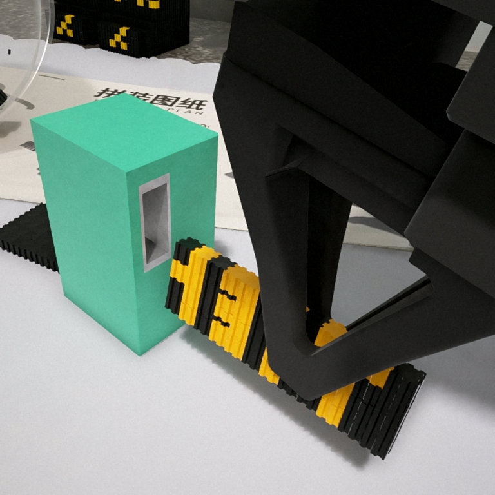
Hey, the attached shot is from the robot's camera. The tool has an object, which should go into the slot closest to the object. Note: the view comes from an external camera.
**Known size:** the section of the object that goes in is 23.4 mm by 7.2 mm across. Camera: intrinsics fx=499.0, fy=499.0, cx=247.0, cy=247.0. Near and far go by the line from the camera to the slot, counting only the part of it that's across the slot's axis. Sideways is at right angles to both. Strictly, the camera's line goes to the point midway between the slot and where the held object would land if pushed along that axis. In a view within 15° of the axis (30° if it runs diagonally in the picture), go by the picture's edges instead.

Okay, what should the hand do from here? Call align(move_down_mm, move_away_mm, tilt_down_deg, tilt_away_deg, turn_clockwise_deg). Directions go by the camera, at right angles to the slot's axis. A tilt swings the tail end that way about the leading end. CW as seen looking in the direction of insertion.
align(-9.0, -8.9, 0, 1, -14)
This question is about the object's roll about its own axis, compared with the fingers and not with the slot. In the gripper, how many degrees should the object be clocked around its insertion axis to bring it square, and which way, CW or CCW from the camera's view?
6° CCW
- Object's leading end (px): (176, 271)
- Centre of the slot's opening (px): (156, 224)
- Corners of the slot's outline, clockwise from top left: (142, 193), (167, 182), (168, 251), (146, 264)
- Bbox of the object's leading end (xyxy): [162, 236, 190, 306]
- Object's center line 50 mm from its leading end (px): (309, 357)
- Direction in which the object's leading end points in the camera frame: [-0.76, -0.42, 0.50]
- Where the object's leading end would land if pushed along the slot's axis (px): (155, 258)
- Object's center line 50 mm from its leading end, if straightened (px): (309, 358)
